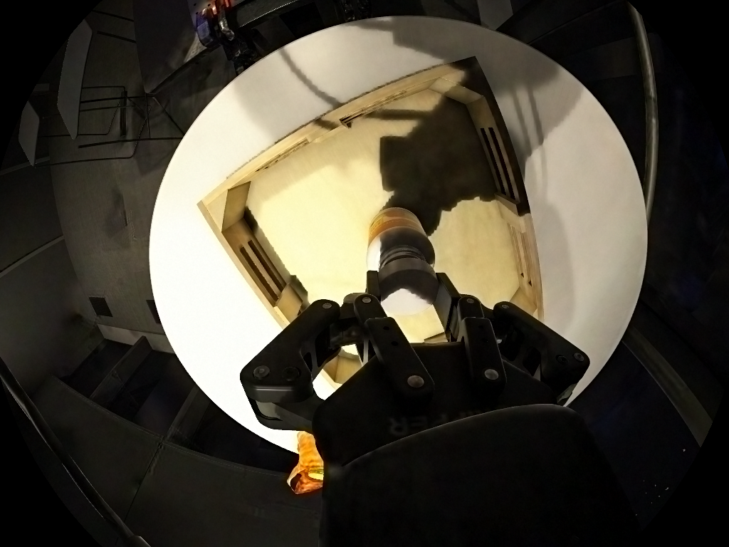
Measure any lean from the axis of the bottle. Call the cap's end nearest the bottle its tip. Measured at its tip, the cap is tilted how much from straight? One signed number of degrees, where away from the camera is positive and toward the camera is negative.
-11°
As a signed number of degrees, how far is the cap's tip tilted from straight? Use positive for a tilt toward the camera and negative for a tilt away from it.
+11°
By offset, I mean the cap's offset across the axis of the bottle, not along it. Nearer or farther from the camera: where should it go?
farther
